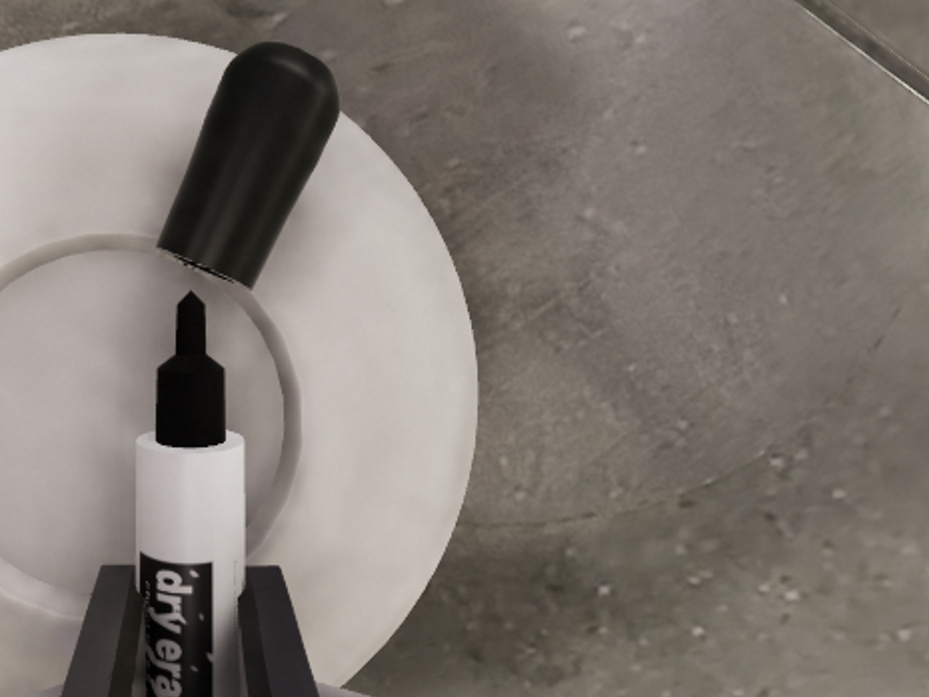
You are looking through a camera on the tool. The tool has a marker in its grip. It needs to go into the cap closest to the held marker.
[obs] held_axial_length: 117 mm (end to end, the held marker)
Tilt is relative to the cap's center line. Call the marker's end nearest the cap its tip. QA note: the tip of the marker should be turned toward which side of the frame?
Right

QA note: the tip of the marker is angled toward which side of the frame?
Left
